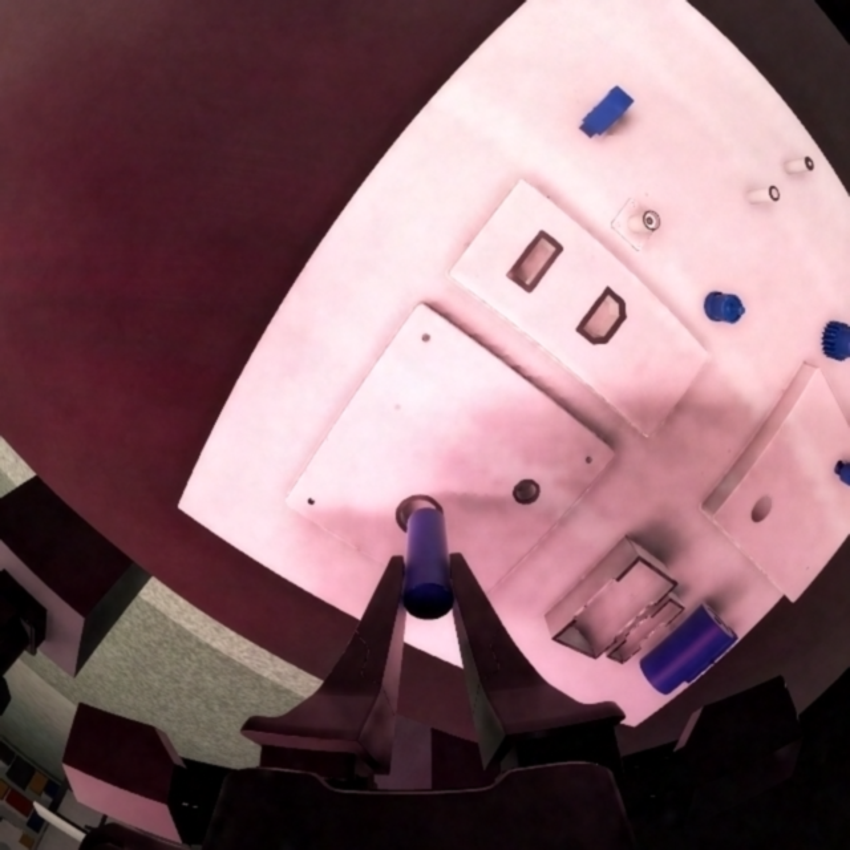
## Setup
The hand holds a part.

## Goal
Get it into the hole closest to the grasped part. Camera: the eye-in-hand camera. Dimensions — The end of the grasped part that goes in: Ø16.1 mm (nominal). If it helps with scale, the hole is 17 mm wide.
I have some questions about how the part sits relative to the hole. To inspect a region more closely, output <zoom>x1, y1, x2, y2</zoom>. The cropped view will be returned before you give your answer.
<zoom>340, 440, 540, 640</zoom>
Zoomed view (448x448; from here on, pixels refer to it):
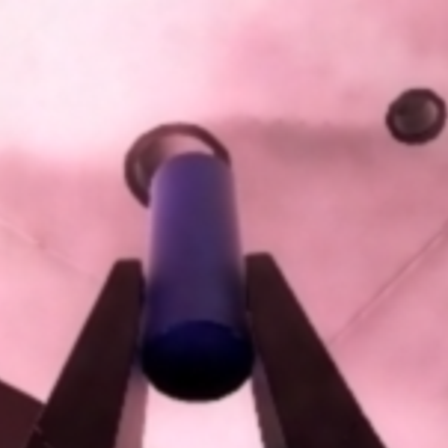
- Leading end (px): (194, 188)
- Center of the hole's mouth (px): (177, 171)
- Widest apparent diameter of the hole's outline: 84 px
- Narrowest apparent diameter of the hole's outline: 72 px
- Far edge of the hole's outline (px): (177, 206)
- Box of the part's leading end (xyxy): [151, 150, 237, 224]
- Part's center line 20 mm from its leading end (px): (195, 248)
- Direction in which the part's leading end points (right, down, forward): [0.00, -0.30, 0.95]
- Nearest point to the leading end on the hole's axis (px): (176, 216)
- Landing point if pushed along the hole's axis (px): (194, 144)

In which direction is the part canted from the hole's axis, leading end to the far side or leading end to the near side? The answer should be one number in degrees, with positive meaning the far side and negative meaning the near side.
1

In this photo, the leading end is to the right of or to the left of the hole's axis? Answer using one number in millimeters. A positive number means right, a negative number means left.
3.3

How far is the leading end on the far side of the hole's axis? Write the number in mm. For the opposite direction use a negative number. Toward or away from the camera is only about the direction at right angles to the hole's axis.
-6.3

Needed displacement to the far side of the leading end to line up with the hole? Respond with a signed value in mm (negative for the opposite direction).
6.3
